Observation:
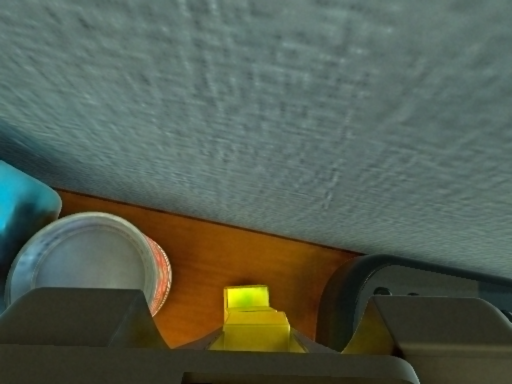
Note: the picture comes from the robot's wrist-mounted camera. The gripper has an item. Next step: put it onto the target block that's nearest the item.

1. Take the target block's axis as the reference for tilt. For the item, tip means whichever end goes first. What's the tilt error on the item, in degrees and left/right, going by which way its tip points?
10.0° right
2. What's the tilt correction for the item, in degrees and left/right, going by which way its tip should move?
10.0° left
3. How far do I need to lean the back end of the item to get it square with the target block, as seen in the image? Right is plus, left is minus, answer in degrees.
10.0°
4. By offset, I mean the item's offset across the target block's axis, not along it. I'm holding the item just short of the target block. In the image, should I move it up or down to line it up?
down
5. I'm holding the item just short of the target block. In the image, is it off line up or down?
up
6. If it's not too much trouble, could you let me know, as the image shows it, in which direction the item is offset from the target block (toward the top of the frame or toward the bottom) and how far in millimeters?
Toward the top of the frame, 2.3 mm
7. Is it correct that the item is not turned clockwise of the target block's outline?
No
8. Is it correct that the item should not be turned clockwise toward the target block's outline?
Yes
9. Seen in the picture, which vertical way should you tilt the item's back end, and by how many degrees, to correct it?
Up, 4.9°
